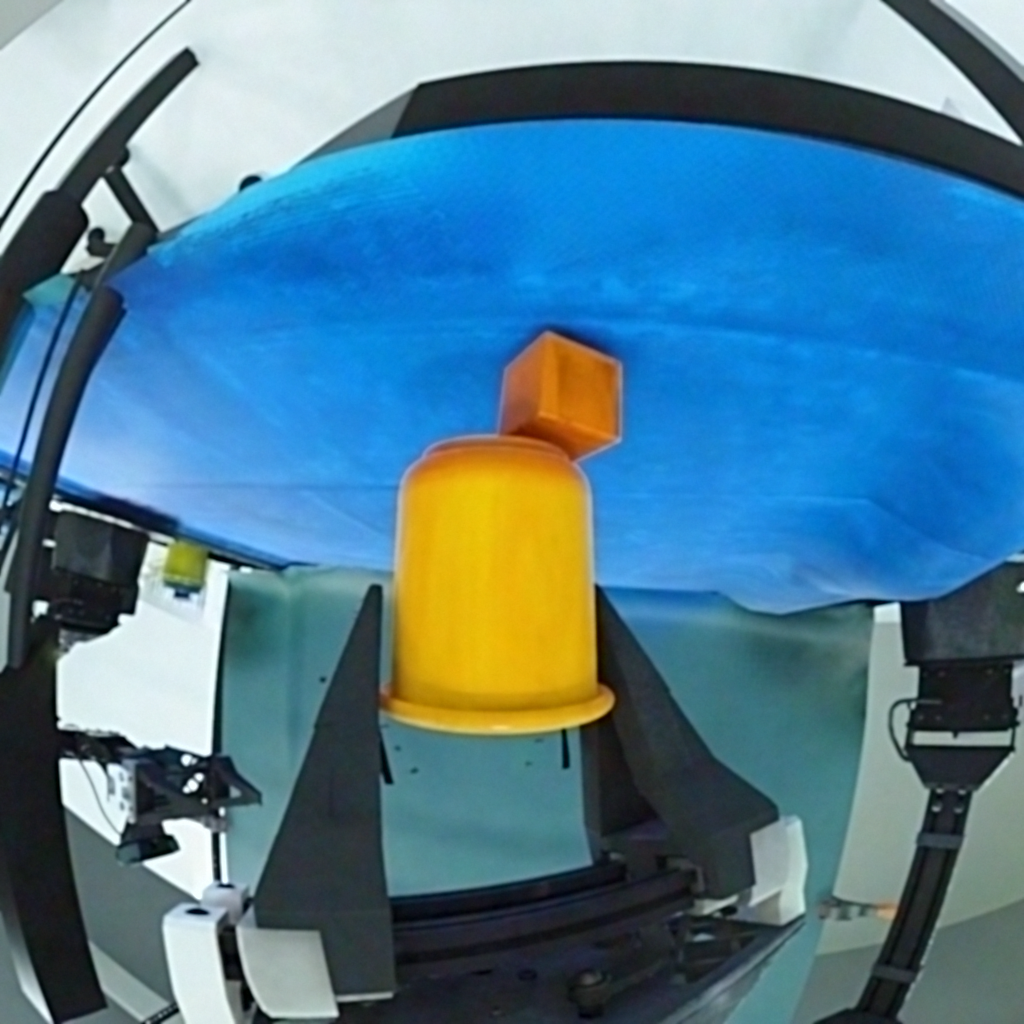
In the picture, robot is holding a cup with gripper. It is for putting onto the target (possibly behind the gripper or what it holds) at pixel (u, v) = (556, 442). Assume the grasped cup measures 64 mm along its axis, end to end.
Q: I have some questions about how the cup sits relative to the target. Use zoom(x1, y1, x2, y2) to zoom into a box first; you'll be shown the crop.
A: zoom(290, 330, 720, 760)
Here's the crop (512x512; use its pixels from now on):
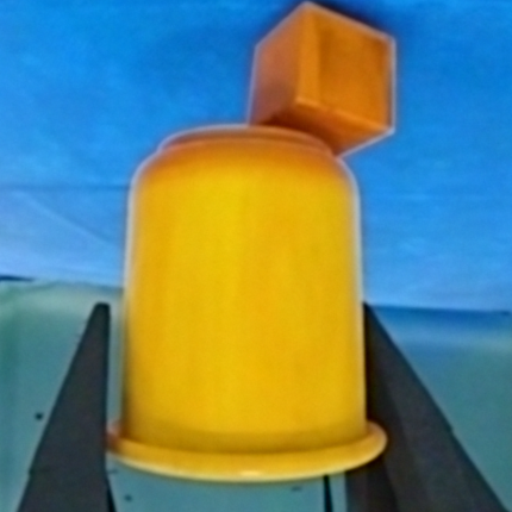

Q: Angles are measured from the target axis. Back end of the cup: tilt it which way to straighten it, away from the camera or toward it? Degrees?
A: Toward the camera, 4.5°

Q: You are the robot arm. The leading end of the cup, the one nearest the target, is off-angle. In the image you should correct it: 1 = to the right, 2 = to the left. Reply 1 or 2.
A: 1

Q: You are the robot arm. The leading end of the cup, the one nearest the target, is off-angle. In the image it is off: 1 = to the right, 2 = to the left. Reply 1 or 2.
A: 2

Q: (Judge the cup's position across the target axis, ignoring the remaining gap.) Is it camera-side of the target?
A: Yes.
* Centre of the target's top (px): (317, 133)
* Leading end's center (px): (244, 152)
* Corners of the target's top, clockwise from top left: (243, 136), (296, 99), (396, 132), (334, 161)
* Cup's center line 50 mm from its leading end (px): (242, 382)
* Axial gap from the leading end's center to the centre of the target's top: 7 mm
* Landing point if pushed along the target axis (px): (248, 123)
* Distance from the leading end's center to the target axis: 16 mm
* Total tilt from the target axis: 6.7°
